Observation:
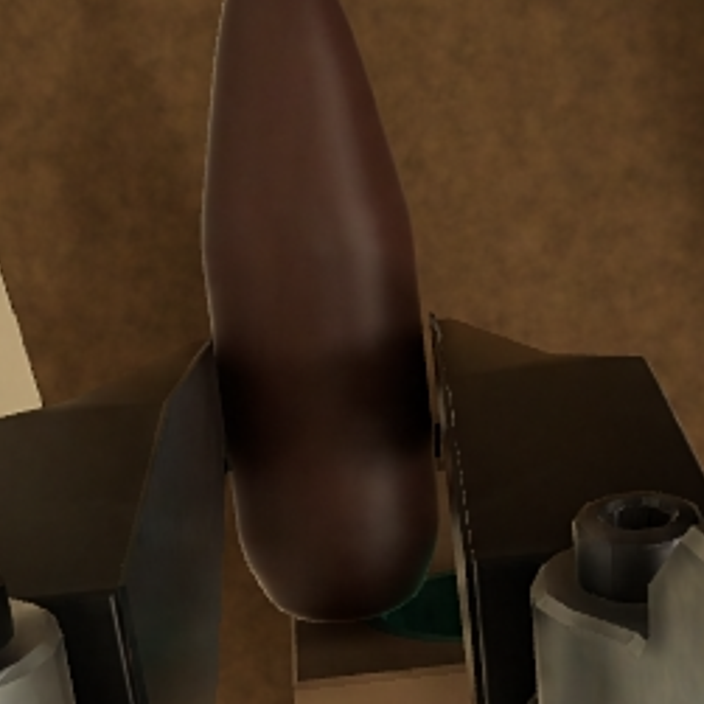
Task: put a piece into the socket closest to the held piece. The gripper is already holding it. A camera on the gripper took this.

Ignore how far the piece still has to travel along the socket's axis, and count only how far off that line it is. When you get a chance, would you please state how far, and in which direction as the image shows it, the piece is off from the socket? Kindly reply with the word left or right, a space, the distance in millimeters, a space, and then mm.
left 13.5 mm

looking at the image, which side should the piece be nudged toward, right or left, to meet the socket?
right

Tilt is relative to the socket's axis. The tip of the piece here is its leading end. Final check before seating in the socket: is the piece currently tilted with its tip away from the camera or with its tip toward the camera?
It is tilted with its tip 4° away from the camera.

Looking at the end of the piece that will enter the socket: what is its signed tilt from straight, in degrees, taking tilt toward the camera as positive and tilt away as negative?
-4°

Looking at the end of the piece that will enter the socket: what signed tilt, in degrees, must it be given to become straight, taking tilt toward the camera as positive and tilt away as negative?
4°
